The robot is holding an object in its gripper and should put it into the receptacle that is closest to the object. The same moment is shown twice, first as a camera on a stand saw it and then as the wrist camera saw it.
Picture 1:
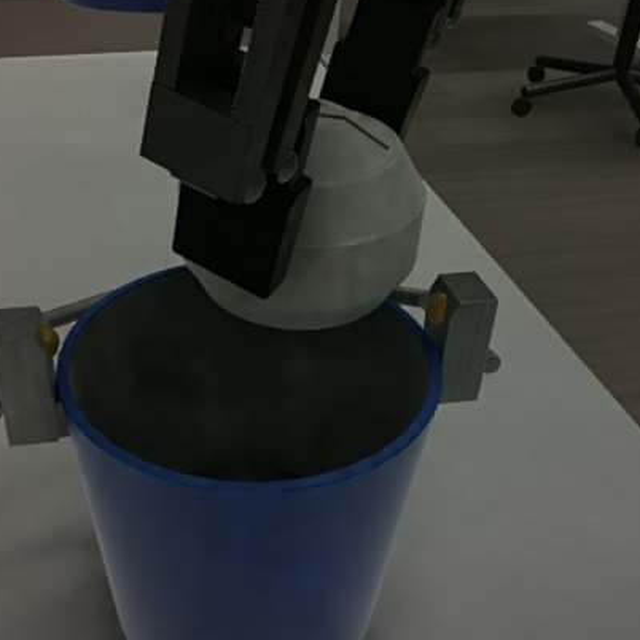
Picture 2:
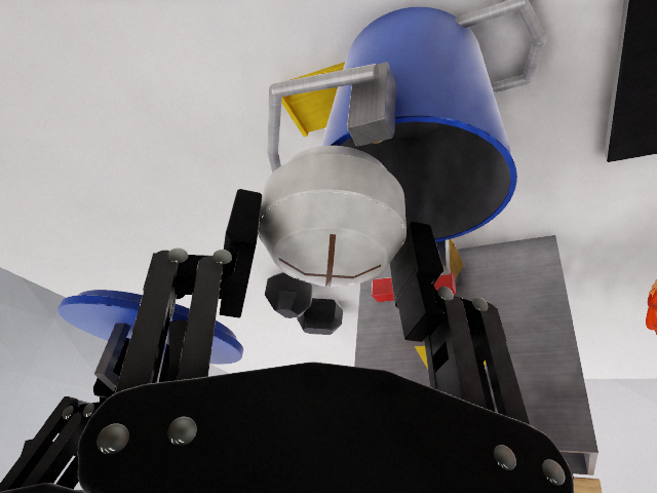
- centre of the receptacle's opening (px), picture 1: [247, 352]
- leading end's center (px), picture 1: [295, 275]
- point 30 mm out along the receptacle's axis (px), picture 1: [251, 195]
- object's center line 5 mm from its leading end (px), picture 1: [296, 254]
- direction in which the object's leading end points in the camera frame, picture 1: [0.00, 0.81, 0.58]
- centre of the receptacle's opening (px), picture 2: [409, 192]
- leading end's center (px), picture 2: [334, 184]
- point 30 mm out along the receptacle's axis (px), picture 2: [409, 272]
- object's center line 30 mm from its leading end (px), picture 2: [329, 263]
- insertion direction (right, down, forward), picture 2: [0.10, -0.86, 0.51]
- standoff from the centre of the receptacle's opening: 1 mm
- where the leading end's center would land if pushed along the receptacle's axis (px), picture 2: [334, 180]
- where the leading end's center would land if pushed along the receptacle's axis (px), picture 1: [294, 281]

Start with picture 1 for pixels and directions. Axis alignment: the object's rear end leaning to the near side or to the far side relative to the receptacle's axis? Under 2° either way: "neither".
near side

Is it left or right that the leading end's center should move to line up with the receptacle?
left

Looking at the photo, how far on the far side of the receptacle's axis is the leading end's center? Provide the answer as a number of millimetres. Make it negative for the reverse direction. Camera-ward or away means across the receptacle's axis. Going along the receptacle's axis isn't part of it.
+24

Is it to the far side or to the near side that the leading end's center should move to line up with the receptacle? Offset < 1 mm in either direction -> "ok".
near side

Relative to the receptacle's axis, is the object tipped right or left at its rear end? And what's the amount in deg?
0°

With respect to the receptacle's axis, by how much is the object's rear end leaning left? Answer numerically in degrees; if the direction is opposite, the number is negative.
0
